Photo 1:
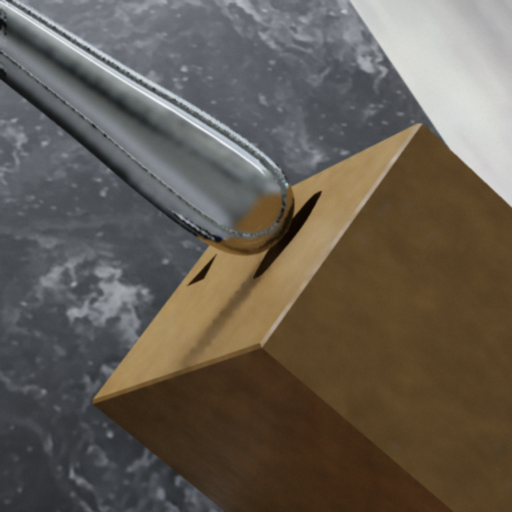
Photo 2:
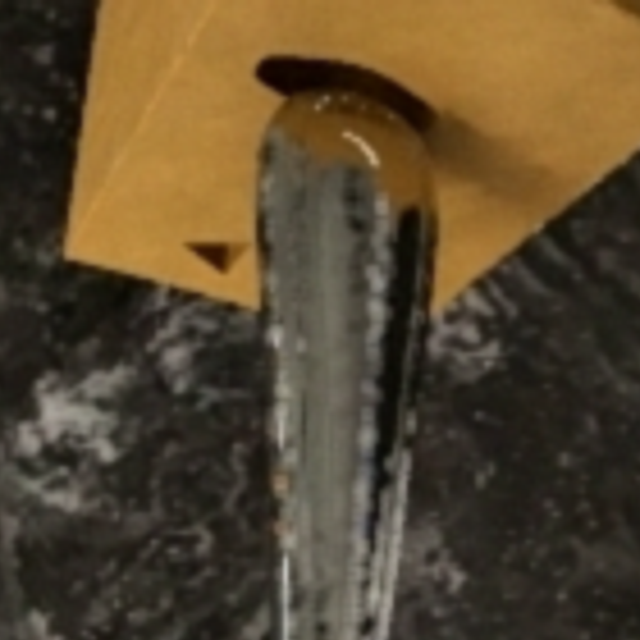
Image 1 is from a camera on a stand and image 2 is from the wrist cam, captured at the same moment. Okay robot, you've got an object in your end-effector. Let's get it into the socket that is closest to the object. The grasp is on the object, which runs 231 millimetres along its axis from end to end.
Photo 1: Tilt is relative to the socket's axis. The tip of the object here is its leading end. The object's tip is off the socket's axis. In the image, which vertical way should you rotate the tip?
Down
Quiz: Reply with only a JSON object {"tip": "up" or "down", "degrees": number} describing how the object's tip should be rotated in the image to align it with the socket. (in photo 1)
{"tip": "down", "degrees": 6}
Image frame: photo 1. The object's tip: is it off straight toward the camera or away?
Toward, by 4°.
